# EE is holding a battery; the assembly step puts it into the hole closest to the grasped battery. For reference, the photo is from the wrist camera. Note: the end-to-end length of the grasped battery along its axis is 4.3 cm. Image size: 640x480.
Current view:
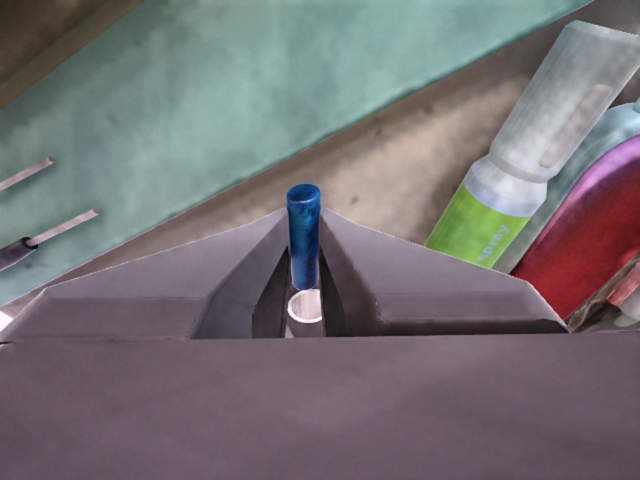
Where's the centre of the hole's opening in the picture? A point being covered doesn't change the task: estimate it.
(310, 304)
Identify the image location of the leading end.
(305, 281)
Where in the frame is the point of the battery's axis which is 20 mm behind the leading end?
(304, 245)
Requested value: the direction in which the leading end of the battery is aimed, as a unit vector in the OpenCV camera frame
[-0.01, 0.71, 0.70]
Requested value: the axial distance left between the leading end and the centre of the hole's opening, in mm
14.1
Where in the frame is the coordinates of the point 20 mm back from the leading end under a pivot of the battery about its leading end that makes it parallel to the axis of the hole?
(304, 239)
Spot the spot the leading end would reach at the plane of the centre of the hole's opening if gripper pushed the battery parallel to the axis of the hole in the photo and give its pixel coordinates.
(306, 305)
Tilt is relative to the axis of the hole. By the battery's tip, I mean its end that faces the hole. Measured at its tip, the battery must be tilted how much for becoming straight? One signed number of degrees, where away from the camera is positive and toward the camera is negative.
-10°
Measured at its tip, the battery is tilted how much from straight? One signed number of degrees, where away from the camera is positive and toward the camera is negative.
+10°
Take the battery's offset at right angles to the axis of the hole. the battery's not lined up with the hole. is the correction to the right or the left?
to the right
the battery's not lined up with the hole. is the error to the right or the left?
to the left
